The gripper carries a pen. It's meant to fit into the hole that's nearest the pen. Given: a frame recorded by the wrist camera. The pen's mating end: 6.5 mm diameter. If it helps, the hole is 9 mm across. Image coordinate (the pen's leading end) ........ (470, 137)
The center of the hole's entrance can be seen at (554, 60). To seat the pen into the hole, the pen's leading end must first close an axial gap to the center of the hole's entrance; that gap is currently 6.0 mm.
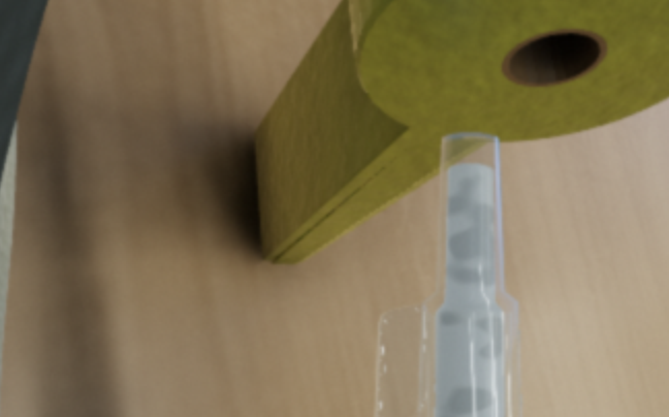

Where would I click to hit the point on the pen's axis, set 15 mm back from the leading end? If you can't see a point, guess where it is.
(470, 291)

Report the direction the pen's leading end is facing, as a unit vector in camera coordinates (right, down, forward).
[0.00, -1.00, 0.09]

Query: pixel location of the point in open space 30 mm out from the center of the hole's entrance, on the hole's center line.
(611, 368)

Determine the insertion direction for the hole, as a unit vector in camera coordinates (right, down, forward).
[-0.14, -0.96, 0.24]

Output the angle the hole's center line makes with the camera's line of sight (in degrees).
61

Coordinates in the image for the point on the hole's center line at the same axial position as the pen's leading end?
(564, 116)

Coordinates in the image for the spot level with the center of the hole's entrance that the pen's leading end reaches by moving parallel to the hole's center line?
(462, 81)

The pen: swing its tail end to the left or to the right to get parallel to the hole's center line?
right

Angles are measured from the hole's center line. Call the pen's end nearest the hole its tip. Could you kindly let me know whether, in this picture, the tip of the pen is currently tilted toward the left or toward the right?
The tip is tilted toward the right.

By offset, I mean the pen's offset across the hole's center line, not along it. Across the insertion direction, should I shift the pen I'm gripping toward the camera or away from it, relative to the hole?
I should shift it toward the camera.

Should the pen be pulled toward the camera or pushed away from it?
pulled

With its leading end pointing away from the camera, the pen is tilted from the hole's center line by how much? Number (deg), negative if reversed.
-8
